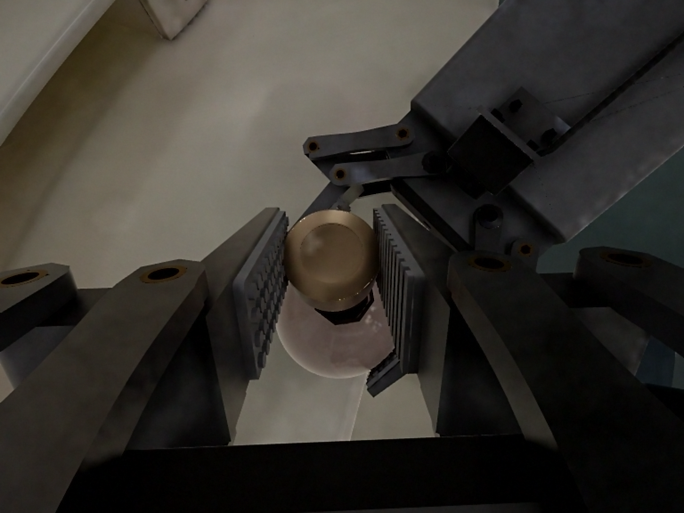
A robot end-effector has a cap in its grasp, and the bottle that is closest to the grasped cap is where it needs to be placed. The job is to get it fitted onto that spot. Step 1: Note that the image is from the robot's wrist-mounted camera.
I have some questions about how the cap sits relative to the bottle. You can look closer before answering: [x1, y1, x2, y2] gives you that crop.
[240, 220, 430, 410]
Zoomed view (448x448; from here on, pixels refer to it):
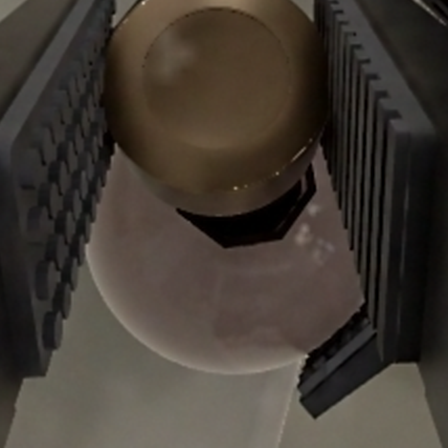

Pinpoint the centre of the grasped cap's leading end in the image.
(219, 114)

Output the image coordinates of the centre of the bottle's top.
(243, 172)

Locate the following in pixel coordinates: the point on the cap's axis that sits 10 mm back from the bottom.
(217, 89)

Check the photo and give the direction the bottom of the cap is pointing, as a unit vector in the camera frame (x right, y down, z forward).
[0.00, 0.36, 0.93]

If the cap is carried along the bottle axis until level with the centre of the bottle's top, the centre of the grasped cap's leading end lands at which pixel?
(221, 131)

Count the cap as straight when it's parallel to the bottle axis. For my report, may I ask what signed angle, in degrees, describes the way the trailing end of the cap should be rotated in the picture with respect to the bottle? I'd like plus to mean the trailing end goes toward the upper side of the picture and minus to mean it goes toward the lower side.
-8°

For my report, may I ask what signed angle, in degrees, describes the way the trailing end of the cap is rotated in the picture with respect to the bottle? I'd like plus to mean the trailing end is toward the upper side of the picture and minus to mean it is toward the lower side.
+8°

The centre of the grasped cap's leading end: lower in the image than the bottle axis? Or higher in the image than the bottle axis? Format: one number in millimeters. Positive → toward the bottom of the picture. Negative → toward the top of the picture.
-6.5

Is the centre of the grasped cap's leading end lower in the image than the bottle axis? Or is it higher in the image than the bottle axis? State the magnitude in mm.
6.5 mm higher

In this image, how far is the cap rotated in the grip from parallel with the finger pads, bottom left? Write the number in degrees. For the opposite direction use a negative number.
0
